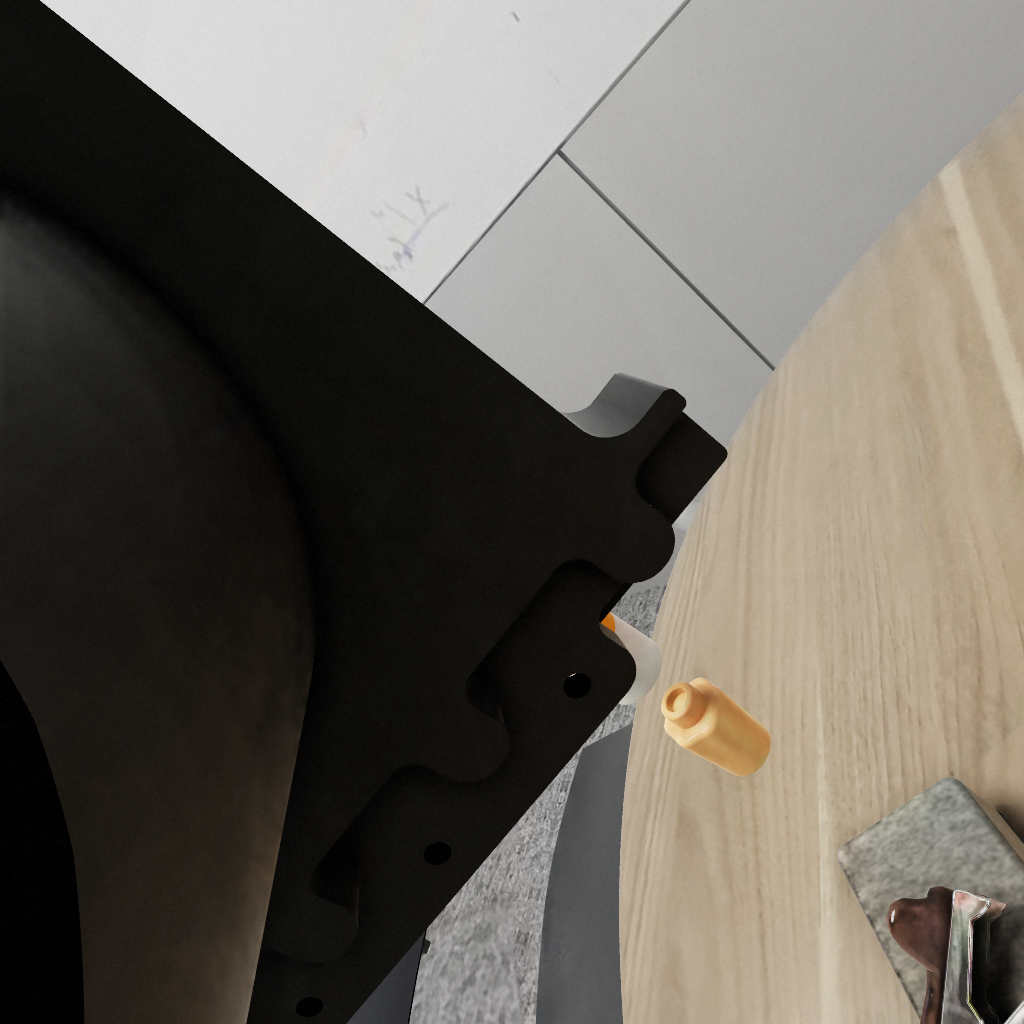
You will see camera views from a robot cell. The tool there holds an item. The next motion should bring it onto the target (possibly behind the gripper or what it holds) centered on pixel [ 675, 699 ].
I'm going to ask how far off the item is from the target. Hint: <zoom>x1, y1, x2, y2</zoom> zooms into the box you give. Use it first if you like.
<zoom>580, 600, 740, 760</zoom>
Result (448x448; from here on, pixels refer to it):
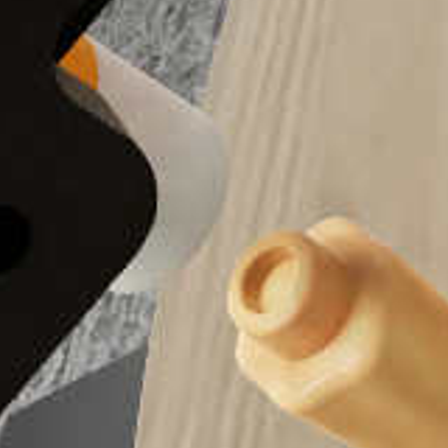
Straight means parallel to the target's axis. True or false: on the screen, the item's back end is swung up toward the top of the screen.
False
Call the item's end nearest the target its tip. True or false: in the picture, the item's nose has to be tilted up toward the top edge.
False
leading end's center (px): (154, 200)
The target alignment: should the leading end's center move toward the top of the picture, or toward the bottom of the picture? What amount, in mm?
up, 0.1 mm
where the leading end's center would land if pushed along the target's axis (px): (292, 296)
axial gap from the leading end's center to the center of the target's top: 18.2 mm
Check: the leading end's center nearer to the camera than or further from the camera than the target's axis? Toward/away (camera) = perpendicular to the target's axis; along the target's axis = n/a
nearer
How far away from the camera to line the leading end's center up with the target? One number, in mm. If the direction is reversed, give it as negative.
4.1
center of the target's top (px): (268, 278)
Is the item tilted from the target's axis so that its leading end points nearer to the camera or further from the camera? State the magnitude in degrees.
further, 3°
